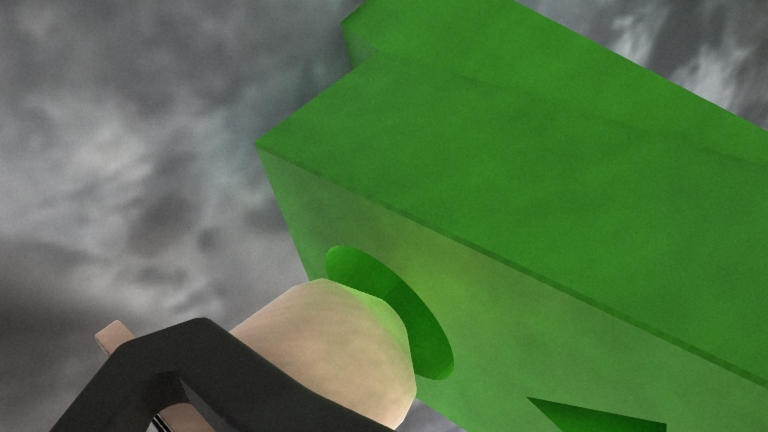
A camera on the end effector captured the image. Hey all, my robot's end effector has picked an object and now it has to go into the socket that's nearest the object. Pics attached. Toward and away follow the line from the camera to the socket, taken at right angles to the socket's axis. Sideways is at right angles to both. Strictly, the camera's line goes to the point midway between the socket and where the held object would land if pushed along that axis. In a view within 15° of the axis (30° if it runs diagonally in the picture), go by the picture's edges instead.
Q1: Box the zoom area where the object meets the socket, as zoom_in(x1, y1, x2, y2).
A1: zoom_in(230, 140, 510, 420)
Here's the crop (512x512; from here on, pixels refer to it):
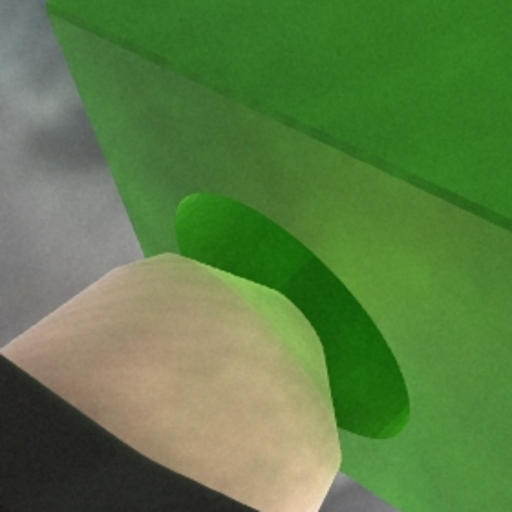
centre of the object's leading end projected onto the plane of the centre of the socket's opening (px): [302, 314]
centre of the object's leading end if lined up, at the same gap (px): [276, 328]
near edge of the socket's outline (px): [333, 273]
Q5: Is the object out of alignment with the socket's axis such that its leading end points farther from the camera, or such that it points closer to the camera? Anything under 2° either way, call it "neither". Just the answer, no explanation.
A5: closer
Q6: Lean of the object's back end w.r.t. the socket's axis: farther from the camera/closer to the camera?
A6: farther
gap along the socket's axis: 2 mm
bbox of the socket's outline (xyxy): [174, 192, 408, 439]
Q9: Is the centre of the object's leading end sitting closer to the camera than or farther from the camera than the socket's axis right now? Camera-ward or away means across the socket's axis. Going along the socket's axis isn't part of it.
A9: closer
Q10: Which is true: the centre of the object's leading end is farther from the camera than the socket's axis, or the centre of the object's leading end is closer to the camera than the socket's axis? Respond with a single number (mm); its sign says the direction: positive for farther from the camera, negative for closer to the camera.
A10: -4
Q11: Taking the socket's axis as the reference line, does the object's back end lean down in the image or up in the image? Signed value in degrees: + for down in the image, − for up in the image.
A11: -4
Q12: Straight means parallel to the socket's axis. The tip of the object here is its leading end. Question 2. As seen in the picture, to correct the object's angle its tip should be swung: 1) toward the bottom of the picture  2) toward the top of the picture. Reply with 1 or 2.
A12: 2
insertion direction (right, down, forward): [0.67, -0.59, 0.45]
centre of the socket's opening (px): [286, 318]
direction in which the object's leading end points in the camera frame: [0.73, -0.56, 0.40]
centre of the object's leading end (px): [291, 324]
